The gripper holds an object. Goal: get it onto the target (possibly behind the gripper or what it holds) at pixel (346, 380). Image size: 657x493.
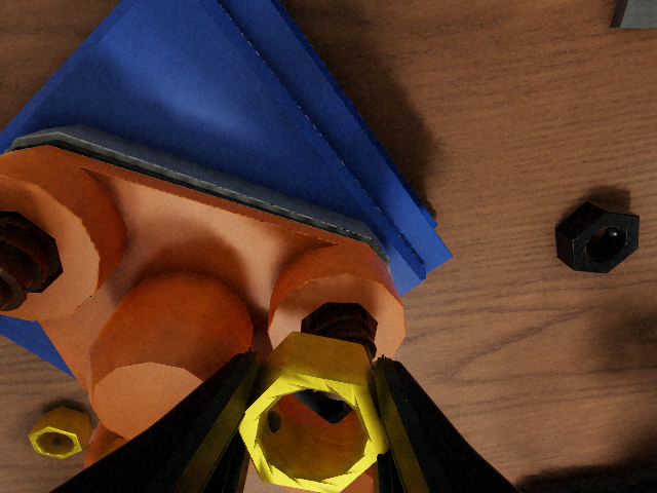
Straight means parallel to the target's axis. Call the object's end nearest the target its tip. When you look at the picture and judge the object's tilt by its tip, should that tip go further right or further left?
The tip should go further left.
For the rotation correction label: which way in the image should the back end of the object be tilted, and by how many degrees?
Right, 5°
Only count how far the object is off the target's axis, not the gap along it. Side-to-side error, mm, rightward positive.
-8 mm
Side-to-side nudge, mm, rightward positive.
8 mm
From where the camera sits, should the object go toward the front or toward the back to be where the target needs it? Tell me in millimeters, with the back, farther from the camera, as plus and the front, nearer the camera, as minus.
+4 mm
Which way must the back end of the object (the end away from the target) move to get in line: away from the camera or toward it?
Away from the camera
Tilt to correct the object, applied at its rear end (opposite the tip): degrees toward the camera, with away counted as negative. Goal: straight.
-13°
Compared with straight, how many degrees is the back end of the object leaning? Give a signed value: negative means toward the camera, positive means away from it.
-13°
